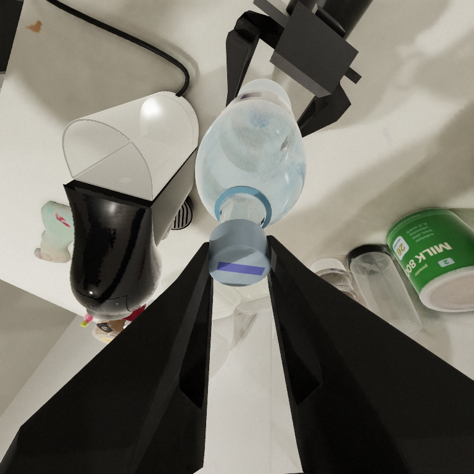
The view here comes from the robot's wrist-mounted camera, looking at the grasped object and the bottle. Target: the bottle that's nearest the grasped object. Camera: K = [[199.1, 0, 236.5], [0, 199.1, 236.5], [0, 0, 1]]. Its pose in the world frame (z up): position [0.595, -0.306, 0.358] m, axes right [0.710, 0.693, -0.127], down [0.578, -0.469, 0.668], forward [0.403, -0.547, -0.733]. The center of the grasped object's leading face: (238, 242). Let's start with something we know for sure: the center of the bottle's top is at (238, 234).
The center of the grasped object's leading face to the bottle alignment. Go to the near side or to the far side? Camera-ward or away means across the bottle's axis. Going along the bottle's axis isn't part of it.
Near side
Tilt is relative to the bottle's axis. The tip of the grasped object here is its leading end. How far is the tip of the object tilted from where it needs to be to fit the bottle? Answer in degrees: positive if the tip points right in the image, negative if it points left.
-9.2°
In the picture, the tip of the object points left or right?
left
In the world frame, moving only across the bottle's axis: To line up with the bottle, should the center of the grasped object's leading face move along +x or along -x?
-x
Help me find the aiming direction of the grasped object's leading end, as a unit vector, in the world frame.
[-0.11, -0.12, -0.99]
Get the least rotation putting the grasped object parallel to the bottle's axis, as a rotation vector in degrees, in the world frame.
[7, -6, 0]
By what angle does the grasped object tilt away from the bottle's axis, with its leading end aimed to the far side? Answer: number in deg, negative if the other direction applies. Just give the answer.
2.0
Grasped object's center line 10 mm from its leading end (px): (239, 257)
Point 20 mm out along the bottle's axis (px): (233, 265)
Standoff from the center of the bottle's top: 0.0033 m
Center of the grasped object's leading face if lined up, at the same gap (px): (237, 239)
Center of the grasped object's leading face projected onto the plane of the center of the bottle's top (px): (238, 237)
